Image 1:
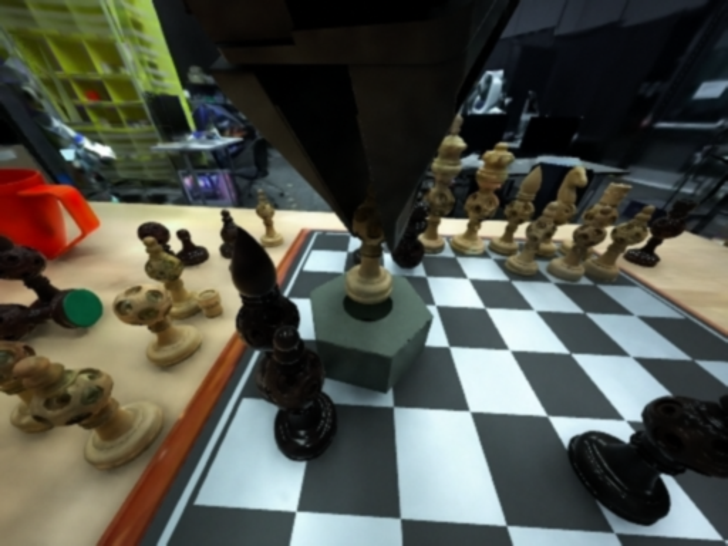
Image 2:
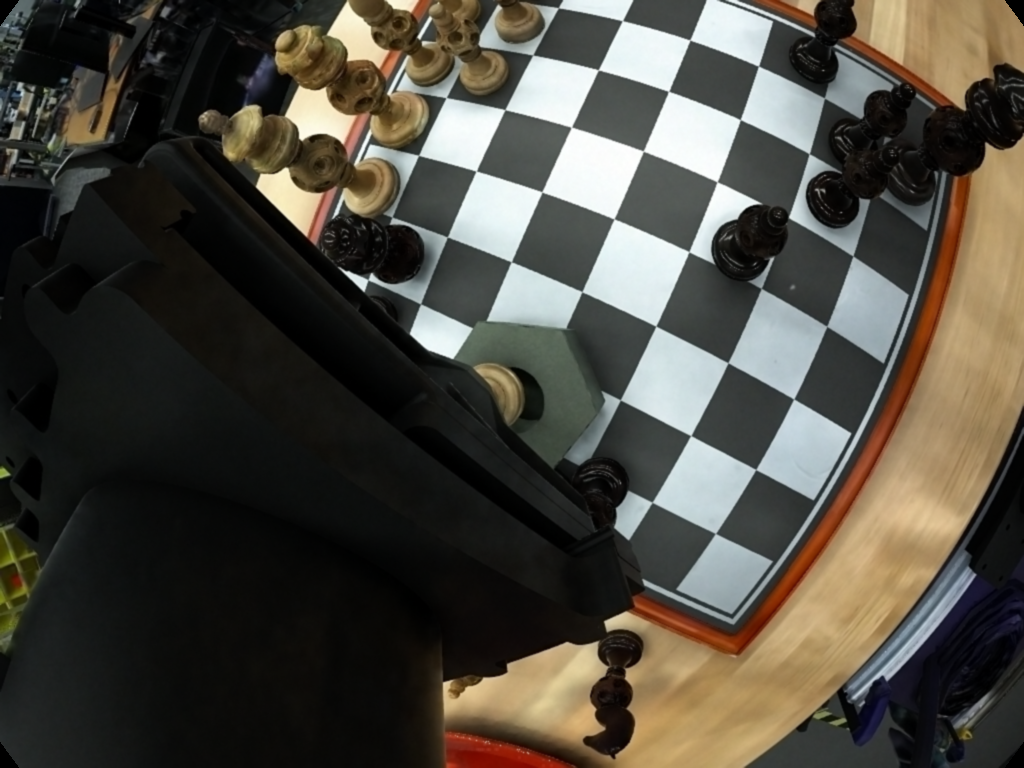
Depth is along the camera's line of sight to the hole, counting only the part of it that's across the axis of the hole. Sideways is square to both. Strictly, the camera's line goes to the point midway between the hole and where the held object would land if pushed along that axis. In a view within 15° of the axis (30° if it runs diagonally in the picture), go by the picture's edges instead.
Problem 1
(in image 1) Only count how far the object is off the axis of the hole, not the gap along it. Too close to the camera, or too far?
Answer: Too far.
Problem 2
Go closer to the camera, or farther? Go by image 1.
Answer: Closer.
